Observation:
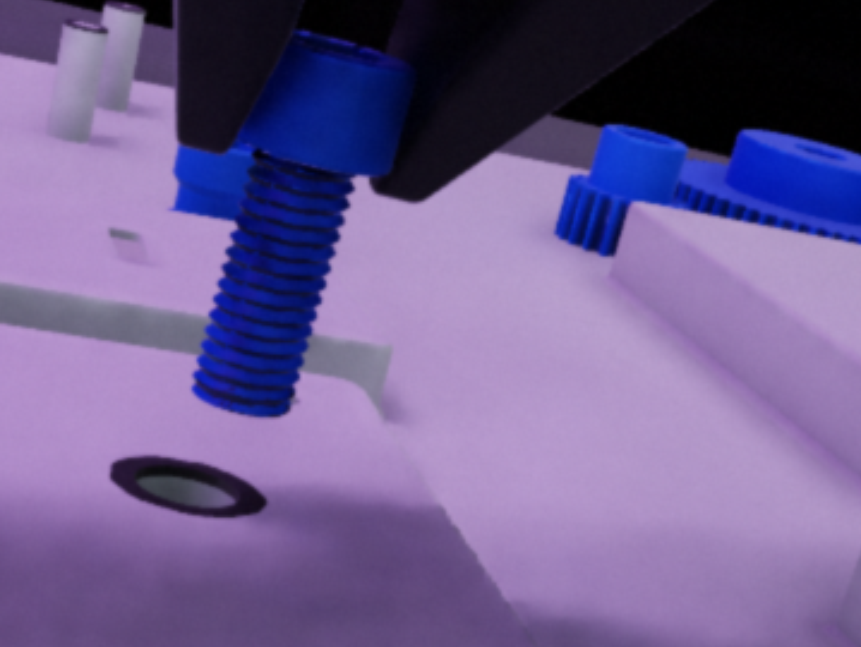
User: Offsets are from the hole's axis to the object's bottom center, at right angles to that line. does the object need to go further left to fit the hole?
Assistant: yes
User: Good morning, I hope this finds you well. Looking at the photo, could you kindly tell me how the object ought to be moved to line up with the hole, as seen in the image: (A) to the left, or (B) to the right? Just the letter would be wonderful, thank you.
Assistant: A
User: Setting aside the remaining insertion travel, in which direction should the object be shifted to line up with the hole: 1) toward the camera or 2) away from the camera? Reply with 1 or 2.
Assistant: 2
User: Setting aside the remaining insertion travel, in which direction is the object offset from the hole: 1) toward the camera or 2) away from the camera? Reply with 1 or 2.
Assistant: 1
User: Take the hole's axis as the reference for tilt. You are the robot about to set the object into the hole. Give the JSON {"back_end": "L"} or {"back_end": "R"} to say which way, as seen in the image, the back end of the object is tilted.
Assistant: {"back_end": "R"}
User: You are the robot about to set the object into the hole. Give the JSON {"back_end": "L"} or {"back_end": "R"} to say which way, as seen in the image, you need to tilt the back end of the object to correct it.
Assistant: {"back_end": "L"}
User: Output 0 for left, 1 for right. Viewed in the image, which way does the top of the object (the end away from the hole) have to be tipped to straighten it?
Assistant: 0
